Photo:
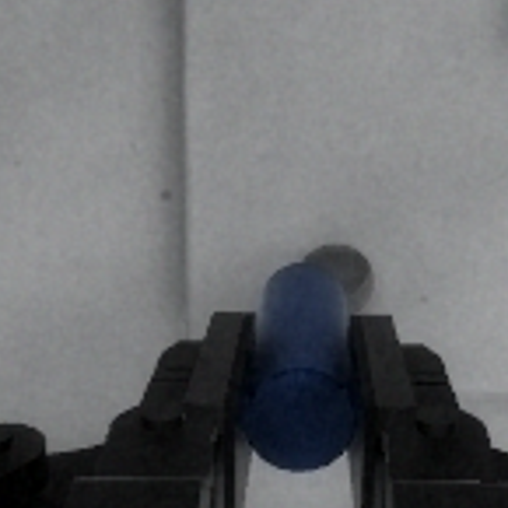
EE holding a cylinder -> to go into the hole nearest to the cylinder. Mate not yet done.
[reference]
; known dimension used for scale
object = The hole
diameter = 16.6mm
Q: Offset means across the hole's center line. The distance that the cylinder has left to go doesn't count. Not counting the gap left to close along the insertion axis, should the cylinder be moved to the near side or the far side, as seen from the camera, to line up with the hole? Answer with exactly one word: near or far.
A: far
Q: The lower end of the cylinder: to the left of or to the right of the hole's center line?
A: left
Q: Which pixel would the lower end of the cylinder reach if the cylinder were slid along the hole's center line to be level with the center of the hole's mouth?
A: [303, 268]
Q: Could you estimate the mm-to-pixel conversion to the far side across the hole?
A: 4.5
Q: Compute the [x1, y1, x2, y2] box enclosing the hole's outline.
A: [295, 244, 373, 319]
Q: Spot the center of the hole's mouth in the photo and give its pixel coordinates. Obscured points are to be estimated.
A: [334, 282]
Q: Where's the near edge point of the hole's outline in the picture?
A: [332, 244]
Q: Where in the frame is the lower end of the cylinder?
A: [303, 301]
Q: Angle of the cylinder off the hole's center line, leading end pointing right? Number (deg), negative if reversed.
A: 1
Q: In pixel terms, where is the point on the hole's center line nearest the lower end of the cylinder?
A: [338, 317]
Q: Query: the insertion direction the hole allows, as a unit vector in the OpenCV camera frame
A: [-0.04, -0.22, 0.97]
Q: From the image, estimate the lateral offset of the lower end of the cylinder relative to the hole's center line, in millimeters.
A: 7.5 mm
